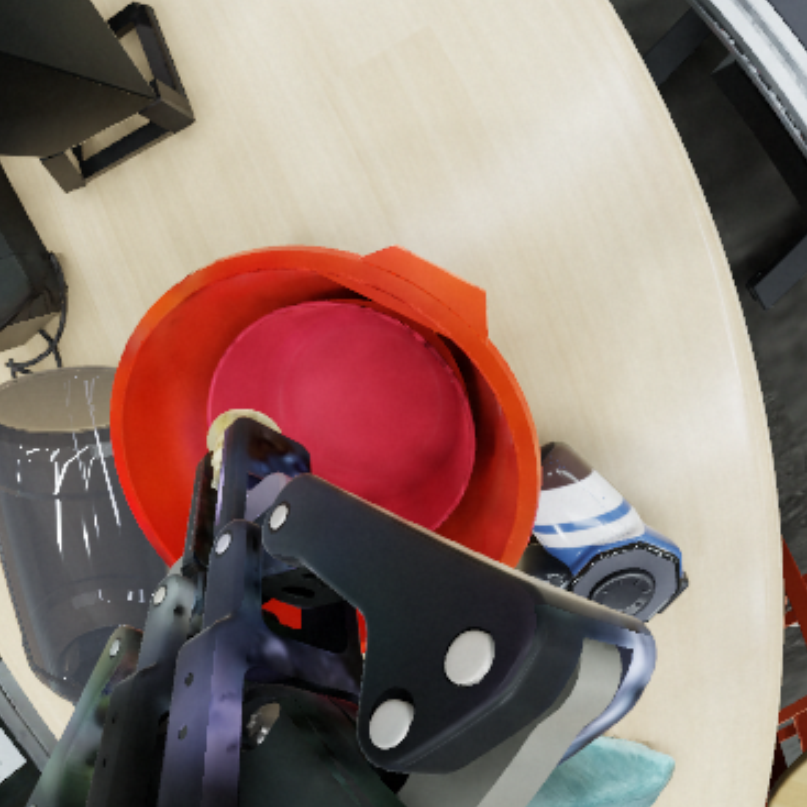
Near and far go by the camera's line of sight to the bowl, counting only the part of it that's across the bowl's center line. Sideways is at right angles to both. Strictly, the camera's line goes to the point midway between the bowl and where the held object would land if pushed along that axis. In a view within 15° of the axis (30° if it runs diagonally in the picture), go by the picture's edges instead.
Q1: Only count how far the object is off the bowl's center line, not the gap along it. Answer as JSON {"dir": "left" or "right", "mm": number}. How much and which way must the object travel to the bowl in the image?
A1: {"dir": "right", "mm": 19}
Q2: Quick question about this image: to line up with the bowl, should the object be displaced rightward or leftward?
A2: It should be displaced rightward.
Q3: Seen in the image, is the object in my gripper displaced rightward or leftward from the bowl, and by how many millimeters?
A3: Leftward, 19 mm
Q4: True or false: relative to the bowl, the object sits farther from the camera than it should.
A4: False
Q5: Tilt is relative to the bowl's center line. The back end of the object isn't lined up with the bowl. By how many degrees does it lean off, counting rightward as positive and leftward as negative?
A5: +15°
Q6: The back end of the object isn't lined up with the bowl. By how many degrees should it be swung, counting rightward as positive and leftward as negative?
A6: -15°
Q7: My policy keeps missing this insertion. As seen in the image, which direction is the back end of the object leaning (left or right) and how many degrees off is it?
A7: Right, 15 degrees
